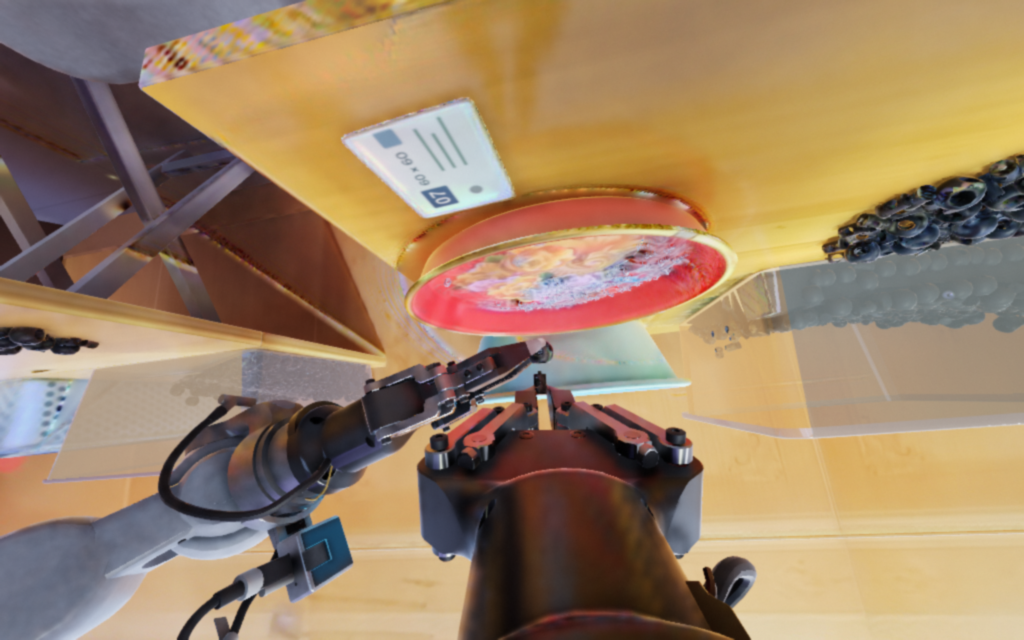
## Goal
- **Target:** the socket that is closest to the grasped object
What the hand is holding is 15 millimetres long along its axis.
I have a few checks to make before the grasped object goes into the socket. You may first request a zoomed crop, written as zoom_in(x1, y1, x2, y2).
zoom_in(480, 330, 580, 430)
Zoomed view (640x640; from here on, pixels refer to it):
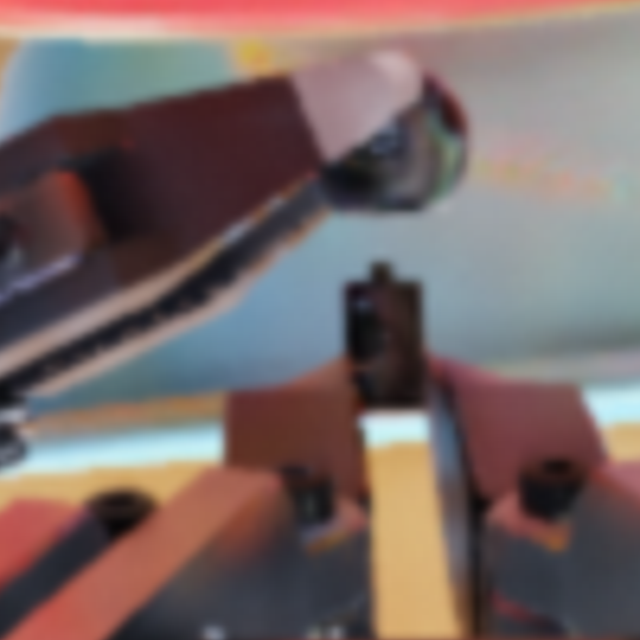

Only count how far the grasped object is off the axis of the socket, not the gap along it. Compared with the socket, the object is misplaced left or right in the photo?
Left

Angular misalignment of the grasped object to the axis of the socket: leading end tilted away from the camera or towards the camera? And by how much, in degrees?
away, 3 degrees

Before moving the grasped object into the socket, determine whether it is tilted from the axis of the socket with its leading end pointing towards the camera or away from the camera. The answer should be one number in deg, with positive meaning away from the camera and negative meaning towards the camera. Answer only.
3

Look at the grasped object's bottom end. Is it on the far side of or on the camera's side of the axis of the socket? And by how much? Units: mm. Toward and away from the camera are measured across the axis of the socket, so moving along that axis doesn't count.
Unclear from this view: somewhere between 26.0 mm to the camera's side and 1.0 mm to the far side. I'd look again from closer, or from another side.

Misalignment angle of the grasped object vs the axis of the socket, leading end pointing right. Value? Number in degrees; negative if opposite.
3
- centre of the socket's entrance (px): (393, 209)
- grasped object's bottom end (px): (380, 263)
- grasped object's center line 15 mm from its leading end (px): (388, 412)
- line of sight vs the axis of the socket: 84 degrees
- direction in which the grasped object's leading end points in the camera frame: [-0.03, -0.96, 0.28]
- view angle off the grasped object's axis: 82 degrees
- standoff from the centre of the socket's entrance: 6.2 mm
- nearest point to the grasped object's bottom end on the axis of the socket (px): (400, 267)
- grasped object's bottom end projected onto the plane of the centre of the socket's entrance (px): (374, 204)
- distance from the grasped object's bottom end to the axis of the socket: 7.1 mm
